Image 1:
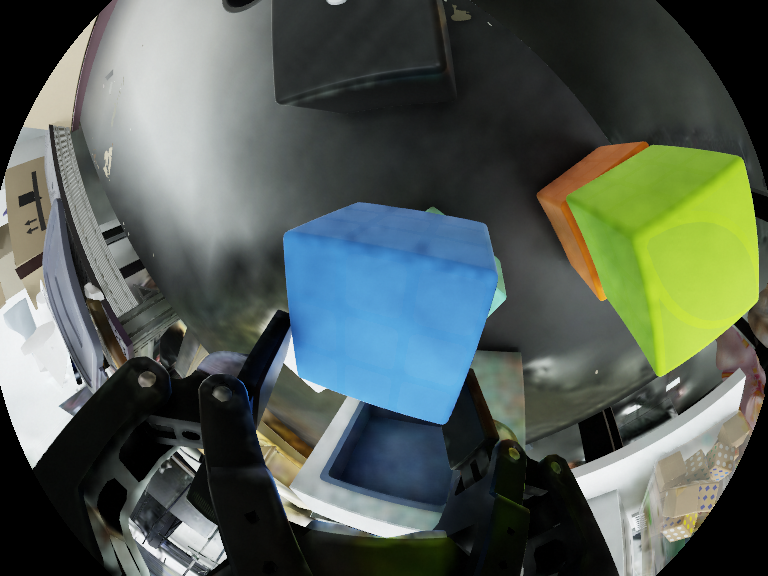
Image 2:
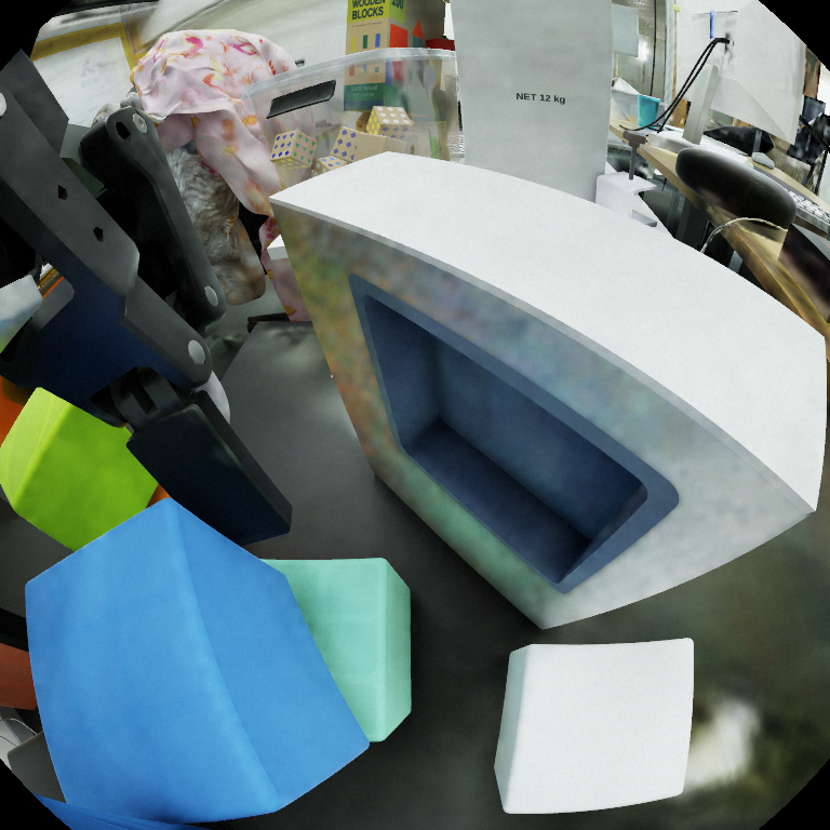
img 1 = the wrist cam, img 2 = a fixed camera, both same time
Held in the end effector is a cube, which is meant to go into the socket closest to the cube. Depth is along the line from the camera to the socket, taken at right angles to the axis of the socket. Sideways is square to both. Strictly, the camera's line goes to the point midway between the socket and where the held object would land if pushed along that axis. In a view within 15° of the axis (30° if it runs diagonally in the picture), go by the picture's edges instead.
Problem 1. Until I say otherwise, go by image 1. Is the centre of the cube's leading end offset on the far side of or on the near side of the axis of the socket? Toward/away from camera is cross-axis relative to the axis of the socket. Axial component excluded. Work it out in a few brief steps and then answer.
Image 1: leading end at [388, 357], socket at [399, 446]
Image 2: leading end at [280, 651], socket at [477, 462]
Let g be the gap along the axis, d the offset away from image 1's camera, and s the offset to the right in image 1
s ≈ 1.9 mm
In image 1 it looks 38.2 mm out along the axis: 0.54 g + 0.84 d - 0.01 s = 38.2
In image 2 it looks 57.6 mm out along the axis: 0.93 g + 0.27 d + 0.26 s = 57.6
Solving: g = 59.3 mm, d = 7.4 mm
Final answer: far side
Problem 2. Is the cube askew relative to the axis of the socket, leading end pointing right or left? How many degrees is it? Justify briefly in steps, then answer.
Leading end at [388, 357]
50 mm back along its center line: [401, 244]
If it were straight, that would be at [370, 243]
The difference has a component of 29.2 px right
At about 2.92 px/mm, that's 29.2 / 2.92 = 10.0 mm
Its back end leans asin(10.0 / 50) = 12° that way, so its leading end points left
Final answer: left, 12 degrees
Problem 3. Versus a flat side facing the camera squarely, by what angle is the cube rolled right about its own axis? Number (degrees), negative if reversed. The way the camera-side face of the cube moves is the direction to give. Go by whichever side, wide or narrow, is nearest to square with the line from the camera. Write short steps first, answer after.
Across its leading end, its midline runs from [327, 338] to [455, 375]
Square to the camera, that would run from [321, 348] to [455, 363]
So it's rolled about 14° left
Final answer: -14
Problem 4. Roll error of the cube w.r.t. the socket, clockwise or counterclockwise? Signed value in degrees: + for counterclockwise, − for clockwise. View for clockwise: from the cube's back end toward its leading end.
+1
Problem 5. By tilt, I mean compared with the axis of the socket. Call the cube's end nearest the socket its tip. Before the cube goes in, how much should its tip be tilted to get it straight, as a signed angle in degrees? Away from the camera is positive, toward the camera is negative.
-5°
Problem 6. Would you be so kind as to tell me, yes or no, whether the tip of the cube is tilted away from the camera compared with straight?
Yes
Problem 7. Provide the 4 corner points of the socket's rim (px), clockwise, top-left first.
[367, 399], [465, 414], [444, 506], [324, 474]
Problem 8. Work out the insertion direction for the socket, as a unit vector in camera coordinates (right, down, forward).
[0.13, 0.90, 0.41]
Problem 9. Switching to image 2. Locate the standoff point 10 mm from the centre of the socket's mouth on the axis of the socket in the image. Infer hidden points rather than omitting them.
[444, 493]
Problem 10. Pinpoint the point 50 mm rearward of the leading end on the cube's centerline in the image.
[132, 704]
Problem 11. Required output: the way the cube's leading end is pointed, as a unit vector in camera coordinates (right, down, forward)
[0.86, -0.46, 0.21]
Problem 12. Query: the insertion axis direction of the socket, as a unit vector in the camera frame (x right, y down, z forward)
[0.73, -0.59, 0.34]
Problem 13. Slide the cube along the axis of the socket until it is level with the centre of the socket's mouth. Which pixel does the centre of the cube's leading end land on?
[480, 481]
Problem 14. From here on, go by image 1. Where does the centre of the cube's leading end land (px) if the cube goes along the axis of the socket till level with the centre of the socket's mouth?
[400, 436]
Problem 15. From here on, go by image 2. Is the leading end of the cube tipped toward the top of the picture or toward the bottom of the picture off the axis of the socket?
down
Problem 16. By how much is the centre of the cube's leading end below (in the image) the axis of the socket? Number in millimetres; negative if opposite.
+3.5
